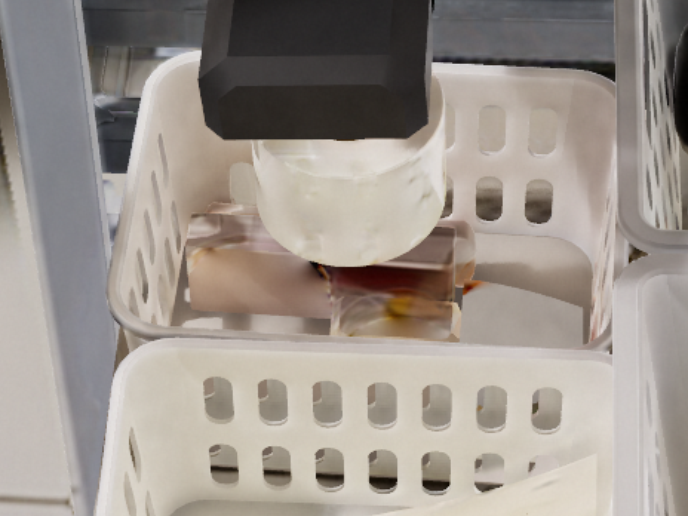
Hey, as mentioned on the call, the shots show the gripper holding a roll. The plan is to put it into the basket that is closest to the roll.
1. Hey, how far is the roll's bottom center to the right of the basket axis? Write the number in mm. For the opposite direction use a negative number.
-8

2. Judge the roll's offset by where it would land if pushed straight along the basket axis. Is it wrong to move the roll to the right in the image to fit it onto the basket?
No

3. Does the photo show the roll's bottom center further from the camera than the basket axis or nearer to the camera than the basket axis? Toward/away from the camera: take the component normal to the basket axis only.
Nearer

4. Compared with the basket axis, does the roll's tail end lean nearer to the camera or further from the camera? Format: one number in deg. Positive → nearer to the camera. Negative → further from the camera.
+1

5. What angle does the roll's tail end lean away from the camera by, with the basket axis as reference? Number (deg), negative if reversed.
-1
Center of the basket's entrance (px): (375, 197)
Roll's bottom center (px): (350, 193)
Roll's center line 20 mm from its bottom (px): (348, 151)
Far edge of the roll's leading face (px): (350, 123)
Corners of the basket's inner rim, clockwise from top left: (160, 54), (624, 79), (610, 354), (110, 322)
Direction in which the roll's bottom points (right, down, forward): [0.06, 0.61, 0.79]
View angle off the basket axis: 41 degrees
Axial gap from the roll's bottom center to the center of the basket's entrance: 4 mm
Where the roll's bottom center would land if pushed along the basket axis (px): (351, 201)
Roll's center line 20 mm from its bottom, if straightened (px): (350, 151)
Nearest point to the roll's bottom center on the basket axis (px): (374, 189)
